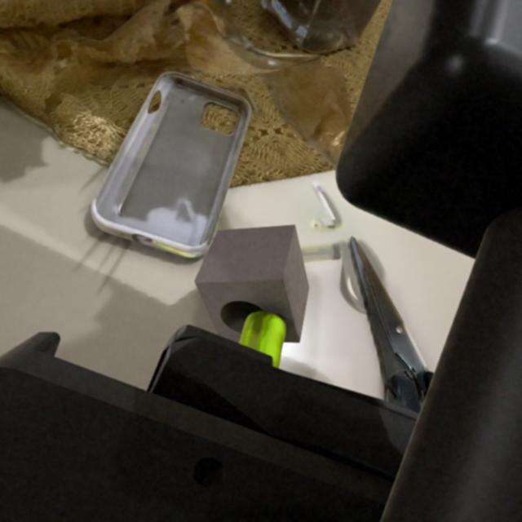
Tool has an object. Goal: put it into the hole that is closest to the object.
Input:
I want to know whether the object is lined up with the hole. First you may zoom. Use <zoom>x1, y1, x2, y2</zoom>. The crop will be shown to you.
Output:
<zoom>210, 240, 370, 400</zoom>
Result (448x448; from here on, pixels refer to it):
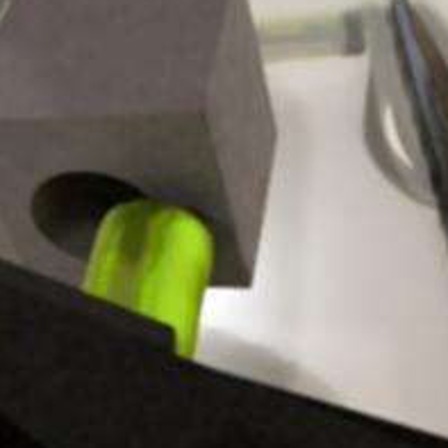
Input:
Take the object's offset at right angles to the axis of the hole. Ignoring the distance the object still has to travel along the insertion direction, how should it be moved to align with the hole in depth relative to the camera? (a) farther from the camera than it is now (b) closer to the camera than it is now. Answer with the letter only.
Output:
a
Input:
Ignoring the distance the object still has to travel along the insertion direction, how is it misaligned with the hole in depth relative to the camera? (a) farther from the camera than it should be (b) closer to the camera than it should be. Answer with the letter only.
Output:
b
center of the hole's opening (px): (97, 220)
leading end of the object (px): (157, 235)
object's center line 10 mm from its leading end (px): (145, 287)
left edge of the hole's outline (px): (29, 200)
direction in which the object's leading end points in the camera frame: [0.19, -0.65, 0.74]
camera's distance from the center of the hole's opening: 18.7 cm
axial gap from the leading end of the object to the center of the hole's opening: 3.2 mm
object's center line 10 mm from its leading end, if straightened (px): (144, 288)
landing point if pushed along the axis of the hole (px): (161, 219)
